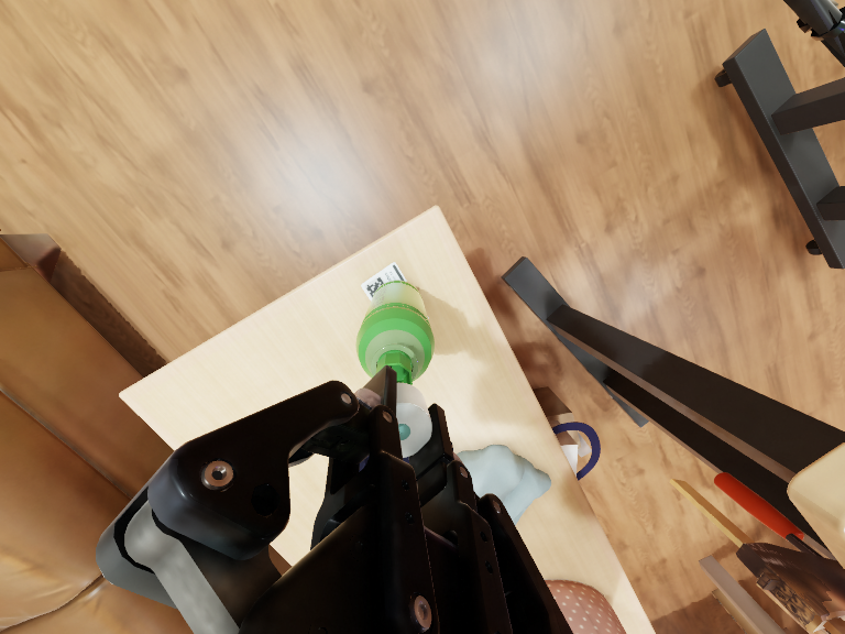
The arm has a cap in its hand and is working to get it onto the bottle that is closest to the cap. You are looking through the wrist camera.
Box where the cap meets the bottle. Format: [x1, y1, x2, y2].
[320, 320, 450, 450]
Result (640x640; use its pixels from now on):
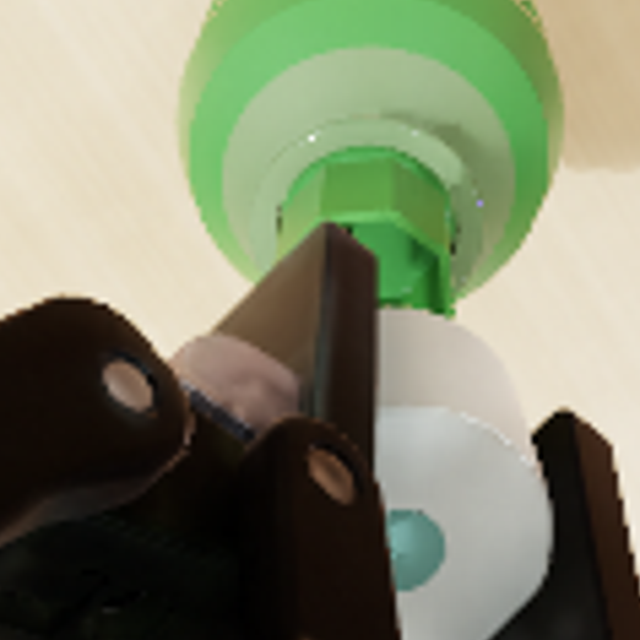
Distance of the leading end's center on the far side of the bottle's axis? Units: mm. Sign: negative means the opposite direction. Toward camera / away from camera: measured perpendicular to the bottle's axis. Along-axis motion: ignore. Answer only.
-2
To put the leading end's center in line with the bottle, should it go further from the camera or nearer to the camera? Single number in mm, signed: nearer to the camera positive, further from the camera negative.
-2
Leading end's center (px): (383, 430)
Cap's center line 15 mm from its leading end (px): (394, 514)
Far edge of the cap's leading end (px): (379, 550)
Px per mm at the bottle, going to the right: 7.7
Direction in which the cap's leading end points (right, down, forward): [-0.15, -0.26, 0.95]
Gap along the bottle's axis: 35 mm
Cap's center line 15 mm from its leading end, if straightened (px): (381, 517)
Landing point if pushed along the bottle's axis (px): (385, 275)
